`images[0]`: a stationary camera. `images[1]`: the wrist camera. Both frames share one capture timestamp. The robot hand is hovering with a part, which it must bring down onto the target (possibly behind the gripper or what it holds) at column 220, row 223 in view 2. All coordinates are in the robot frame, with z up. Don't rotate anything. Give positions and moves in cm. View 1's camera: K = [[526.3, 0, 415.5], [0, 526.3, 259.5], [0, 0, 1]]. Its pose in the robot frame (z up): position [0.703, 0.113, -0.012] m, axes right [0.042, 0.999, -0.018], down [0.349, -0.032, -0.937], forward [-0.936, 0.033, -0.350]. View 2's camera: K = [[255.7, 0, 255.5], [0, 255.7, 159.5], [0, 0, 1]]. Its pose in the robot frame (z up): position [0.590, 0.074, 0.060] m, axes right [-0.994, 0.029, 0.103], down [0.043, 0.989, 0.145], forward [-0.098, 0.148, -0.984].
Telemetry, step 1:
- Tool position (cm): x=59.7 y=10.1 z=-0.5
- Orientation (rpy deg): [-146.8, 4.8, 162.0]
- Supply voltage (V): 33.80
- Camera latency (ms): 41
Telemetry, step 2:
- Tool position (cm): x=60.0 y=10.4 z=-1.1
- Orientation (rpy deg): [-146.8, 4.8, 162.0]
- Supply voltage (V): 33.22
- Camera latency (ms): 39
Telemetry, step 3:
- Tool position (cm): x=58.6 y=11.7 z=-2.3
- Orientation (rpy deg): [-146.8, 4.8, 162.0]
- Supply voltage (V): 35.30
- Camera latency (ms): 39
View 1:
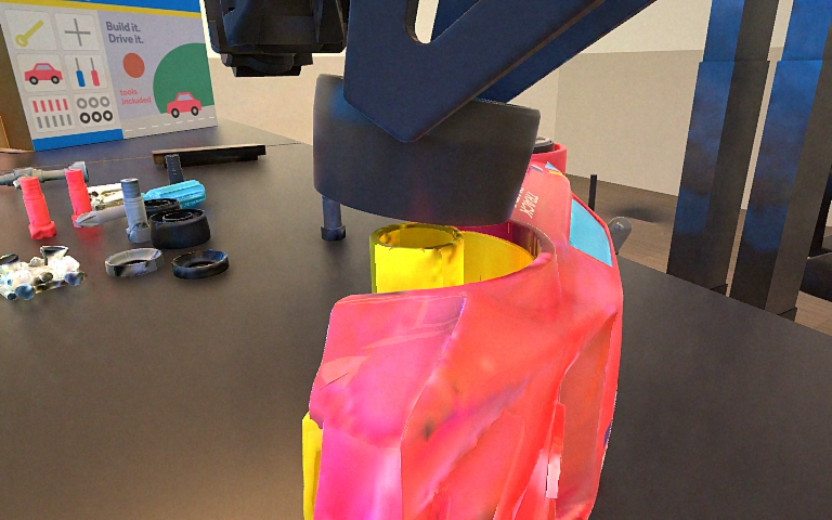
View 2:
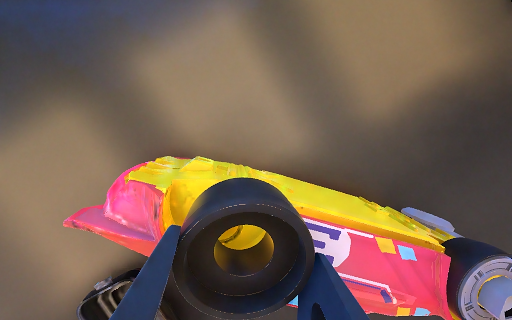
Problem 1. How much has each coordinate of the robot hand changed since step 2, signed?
x=-1.4 y=1.3 z=-1.2

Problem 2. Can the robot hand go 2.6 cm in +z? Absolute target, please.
x=58.6 y=11.7 z=0.3

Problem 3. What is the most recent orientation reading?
[-146.8, 4.8, 162.0]
